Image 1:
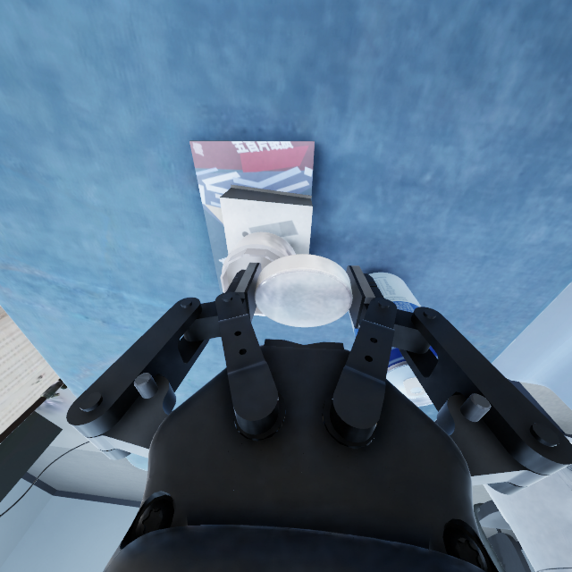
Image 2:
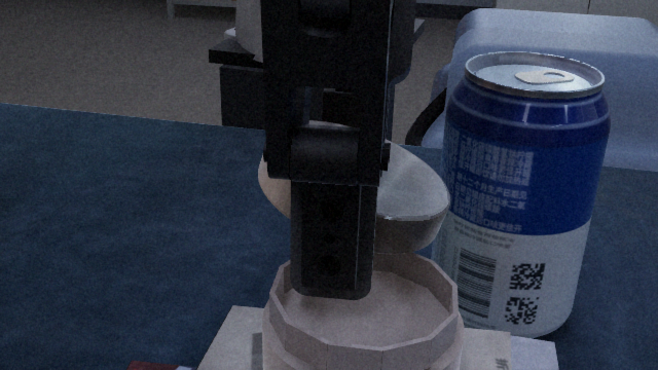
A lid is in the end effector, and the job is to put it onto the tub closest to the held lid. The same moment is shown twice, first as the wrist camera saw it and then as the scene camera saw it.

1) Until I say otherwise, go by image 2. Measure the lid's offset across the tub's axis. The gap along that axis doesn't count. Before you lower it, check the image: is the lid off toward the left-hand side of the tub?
Yes
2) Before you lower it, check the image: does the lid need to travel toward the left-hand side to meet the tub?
No
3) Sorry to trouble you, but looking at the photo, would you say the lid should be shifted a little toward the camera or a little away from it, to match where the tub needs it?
toward
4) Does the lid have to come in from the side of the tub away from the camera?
Yes
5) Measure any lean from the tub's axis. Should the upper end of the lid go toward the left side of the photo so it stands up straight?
Yes
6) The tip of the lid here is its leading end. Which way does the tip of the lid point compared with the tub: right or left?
Left
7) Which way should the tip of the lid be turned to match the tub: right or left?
Right
